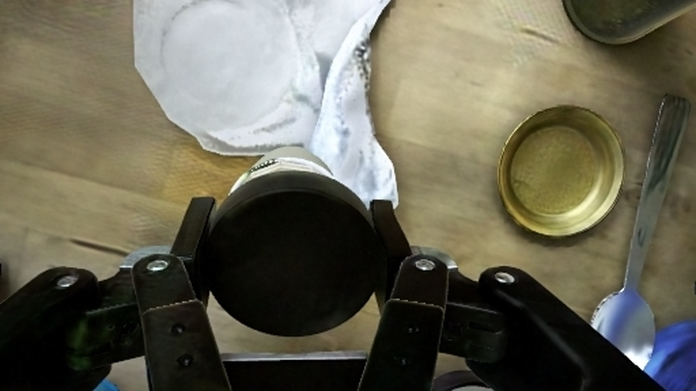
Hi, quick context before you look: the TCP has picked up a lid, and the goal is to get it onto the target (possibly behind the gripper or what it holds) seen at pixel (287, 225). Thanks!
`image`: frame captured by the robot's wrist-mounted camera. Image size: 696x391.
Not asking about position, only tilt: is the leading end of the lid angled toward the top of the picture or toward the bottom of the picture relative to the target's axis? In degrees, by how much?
Up, 17°
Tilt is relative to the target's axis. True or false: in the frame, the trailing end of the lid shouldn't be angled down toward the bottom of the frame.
True
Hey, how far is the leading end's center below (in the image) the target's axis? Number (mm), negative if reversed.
0.3
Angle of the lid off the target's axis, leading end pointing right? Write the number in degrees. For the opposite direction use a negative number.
0
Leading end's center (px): (293, 245)
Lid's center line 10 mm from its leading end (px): (293, 262)
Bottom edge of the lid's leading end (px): (294, 312)
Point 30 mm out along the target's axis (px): (287, 243)
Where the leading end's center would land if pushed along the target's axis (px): (293, 226)
